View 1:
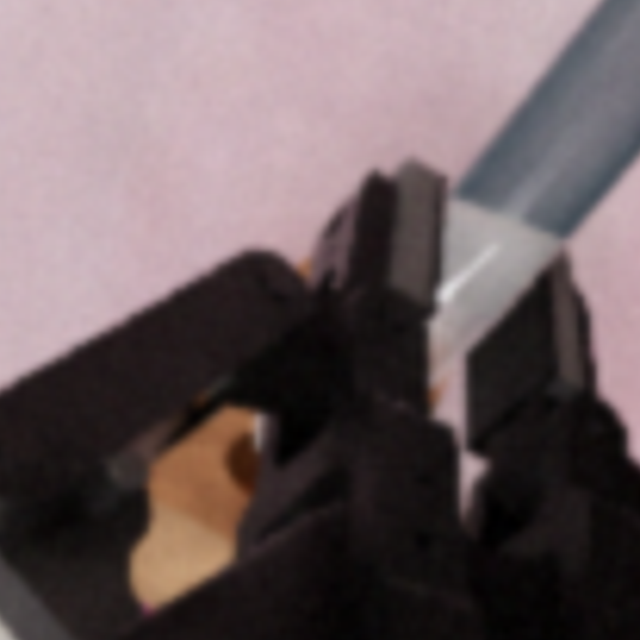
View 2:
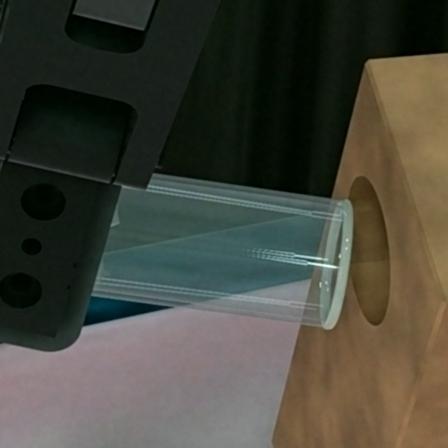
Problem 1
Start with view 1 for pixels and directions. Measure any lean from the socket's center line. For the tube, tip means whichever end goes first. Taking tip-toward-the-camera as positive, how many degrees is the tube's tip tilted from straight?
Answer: -4 degrees
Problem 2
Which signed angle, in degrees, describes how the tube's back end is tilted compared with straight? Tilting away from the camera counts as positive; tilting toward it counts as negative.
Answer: -4°
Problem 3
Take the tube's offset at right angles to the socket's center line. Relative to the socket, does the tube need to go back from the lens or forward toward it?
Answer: Forward toward the lens, 3.5 mm.
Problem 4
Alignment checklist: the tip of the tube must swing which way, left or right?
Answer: right
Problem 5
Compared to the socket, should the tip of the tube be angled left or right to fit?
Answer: Right.
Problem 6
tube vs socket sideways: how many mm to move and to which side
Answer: 0.8 mm, left
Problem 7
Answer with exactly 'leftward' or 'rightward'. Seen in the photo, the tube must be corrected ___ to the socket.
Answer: leftward
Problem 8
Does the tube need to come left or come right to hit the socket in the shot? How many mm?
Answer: Left, 0.8 mm
